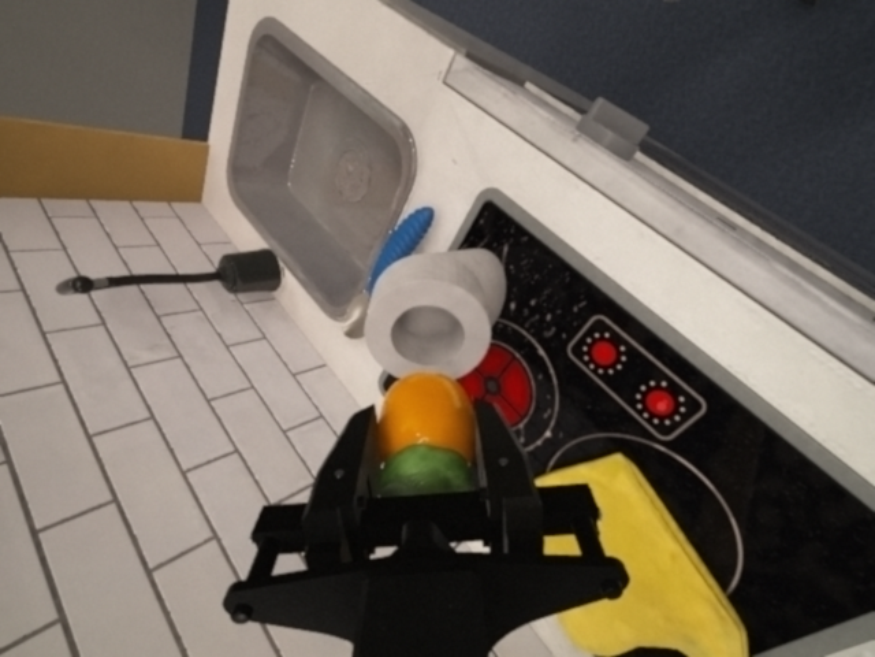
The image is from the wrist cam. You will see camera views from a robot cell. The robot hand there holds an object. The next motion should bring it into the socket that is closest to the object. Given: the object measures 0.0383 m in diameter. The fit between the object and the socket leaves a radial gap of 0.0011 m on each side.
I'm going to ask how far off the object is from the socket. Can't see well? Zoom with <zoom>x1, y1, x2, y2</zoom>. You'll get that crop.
<zoom>190, 150, 590, 550</zoom>
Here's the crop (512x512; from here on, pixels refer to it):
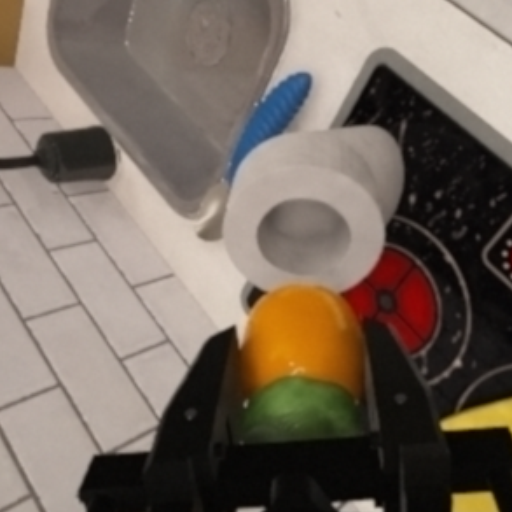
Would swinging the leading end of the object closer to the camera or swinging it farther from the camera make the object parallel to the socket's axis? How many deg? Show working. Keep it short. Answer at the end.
Leading end at [303, 310]
30 mm back along its center line: [302, 390]
If it were straight, that would be at [301, 381]
The difference has a component of 9.7 px farther from the camera
At about 2.31 px/mm, that's 9.7 / 2.31 = 4.2 mm
Its tail end leans asin(4.2 / 30) = 8° that way, so its leading end points closer to the camera
Answer: 8 deg farther
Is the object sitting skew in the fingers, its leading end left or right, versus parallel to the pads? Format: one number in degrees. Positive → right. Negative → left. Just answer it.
1
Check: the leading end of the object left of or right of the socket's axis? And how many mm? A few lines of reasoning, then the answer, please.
Leading end at [303, 310], socket at [303, 238]
Gap along the axis ≈ 56.3 mm
Pushed straight in, it lands at [306, 218]
Its miss has a component of 1.7 px right
Scale that way ≈ 2.36 px/mm
Offset = 1.7 / 2.36 = 0.7 mm
Answer: 0.7 mm right
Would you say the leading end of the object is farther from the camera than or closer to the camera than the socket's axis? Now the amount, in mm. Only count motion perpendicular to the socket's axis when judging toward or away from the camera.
10.1 mm closer
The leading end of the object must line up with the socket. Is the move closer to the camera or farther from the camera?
Farther
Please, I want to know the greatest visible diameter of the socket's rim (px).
95
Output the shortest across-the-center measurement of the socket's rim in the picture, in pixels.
77
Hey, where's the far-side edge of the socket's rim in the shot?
[302, 275]
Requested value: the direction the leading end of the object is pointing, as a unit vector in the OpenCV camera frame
[-0.01, -0.67, 0.74]
